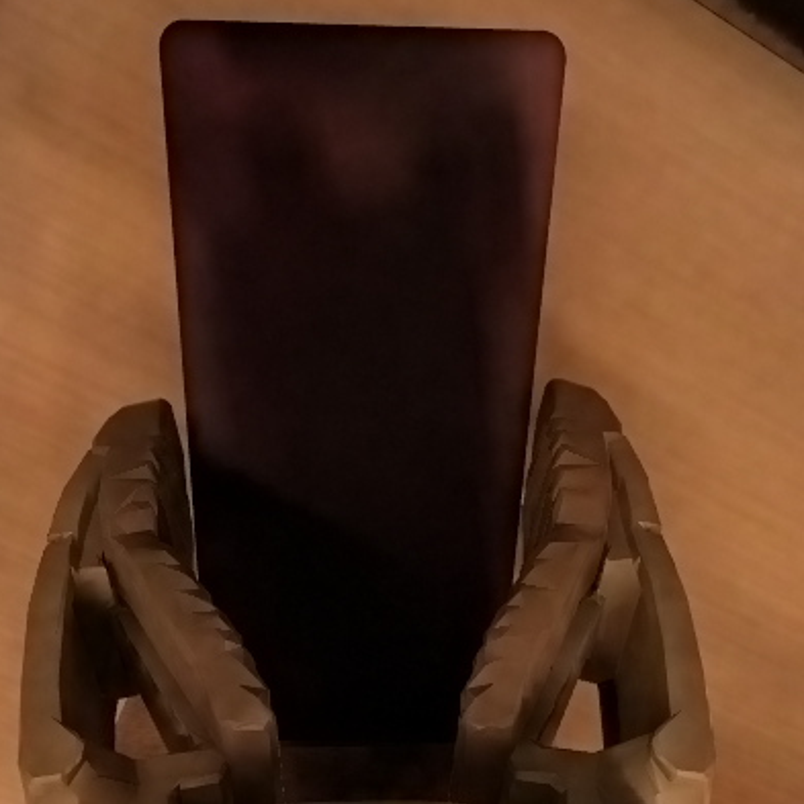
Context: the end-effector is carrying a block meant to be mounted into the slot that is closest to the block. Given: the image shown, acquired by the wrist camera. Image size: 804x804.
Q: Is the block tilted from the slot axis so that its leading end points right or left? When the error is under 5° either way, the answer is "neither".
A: neither

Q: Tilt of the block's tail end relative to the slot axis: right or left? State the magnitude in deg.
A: 3° right

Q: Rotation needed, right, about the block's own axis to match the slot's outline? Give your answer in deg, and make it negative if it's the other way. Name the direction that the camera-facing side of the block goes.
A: -1

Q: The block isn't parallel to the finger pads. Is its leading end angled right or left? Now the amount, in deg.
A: 1° left

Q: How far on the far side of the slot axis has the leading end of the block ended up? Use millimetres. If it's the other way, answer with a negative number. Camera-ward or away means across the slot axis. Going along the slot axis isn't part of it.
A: -4.9

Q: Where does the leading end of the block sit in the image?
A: (353, 722)

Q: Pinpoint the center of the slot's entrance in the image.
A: (349, 719)

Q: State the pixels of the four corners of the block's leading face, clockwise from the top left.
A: (223, 697), (485, 702), (493, 749), (212, 743)

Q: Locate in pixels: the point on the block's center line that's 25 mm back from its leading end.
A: (355, 621)

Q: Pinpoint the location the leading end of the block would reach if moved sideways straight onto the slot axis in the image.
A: (349, 711)

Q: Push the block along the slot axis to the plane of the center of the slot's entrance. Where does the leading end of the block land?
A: (354, 731)

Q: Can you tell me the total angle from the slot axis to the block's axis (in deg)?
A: 3

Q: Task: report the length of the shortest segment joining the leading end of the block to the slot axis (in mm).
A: 5.0
